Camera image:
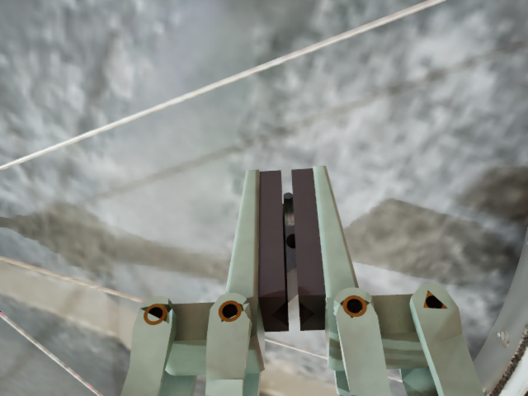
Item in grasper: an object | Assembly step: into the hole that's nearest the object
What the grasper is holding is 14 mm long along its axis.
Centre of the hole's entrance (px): (294, 241)
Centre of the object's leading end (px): (289, 221)
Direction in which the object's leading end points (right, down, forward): [0.08, 0.74, 0.67]
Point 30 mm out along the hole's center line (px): (293, 197)
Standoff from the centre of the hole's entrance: 11 mm
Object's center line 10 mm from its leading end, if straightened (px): (288, 207)
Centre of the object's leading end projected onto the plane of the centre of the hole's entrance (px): (290, 236)

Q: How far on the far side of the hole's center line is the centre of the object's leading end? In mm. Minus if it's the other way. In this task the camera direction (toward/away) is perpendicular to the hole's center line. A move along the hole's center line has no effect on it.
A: 2

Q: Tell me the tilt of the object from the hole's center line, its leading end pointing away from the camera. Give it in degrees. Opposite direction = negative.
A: -12

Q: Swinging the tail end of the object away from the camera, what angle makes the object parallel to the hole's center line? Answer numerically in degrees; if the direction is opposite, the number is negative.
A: -12
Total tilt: 12°
